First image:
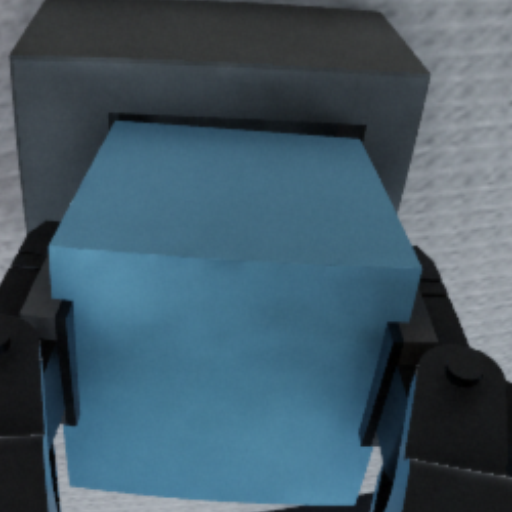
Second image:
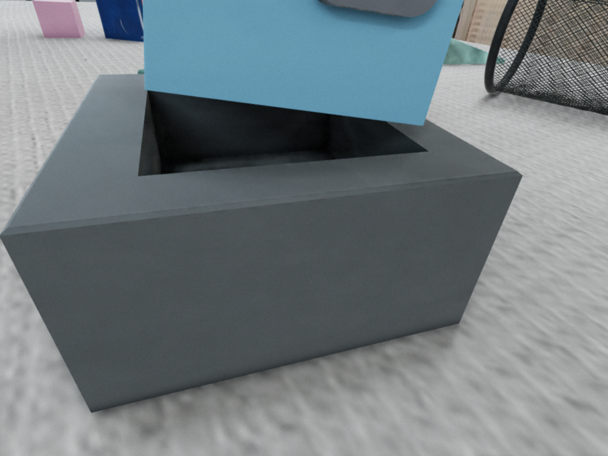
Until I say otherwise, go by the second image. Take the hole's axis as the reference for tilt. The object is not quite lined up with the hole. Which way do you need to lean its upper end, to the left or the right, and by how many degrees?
To the left, 8°
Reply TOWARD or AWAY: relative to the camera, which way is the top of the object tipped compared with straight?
AWAY
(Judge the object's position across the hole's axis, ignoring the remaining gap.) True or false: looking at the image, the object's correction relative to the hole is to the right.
False
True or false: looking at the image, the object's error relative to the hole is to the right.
True
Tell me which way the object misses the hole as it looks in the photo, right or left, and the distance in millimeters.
Right, 0.6 millimeters
